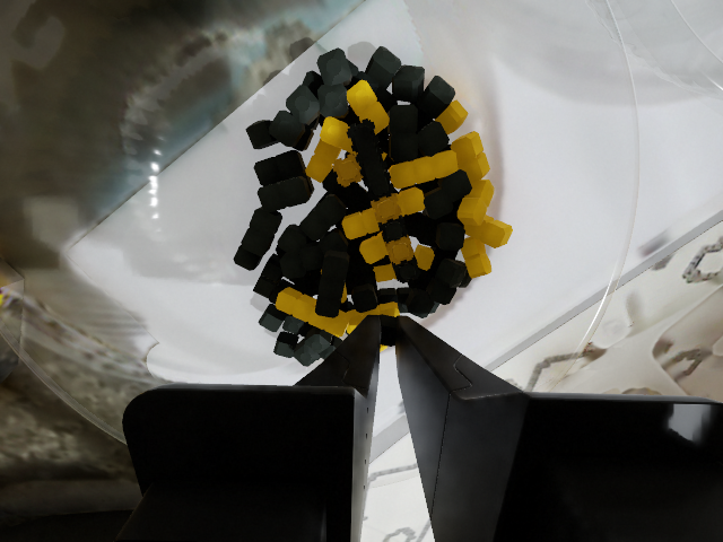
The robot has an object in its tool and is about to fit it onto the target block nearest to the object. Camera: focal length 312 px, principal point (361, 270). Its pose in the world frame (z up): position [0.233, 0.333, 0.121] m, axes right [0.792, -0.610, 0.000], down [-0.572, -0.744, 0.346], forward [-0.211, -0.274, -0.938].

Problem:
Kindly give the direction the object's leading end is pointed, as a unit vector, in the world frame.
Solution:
[0.09, 0.11, -0.99]

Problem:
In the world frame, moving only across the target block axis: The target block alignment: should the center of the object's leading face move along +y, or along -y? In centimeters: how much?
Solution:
+y, 0.2 cm

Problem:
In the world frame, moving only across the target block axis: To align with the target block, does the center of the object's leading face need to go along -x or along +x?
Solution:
-x

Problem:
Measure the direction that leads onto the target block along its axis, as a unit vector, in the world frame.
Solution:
[0.00, 0.00, -1.00]

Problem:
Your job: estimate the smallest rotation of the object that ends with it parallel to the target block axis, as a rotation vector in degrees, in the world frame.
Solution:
[-6, 5, 0]

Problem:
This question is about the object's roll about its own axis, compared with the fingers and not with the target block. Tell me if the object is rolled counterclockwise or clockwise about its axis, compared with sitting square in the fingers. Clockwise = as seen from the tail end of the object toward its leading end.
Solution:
Clockwise

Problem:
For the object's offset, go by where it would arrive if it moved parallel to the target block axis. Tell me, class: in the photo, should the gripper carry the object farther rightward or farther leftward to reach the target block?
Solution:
It should carry it farther leftward.

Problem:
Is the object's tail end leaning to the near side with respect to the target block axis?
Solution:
No

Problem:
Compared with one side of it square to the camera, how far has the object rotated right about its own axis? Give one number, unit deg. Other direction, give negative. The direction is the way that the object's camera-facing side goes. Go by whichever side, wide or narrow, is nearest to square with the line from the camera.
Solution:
21

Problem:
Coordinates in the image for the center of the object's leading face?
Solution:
(385, 324)

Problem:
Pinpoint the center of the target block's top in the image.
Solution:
(372, 322)

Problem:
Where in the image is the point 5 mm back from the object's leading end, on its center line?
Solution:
(386, 333)

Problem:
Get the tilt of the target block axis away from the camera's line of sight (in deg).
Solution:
30°

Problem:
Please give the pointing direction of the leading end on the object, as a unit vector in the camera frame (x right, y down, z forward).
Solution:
[0.01, -0.48, 0.88]

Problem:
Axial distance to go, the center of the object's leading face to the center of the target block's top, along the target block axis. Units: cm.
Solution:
0.3 cm

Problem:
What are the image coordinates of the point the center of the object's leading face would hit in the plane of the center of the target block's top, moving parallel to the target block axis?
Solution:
(385, 320)
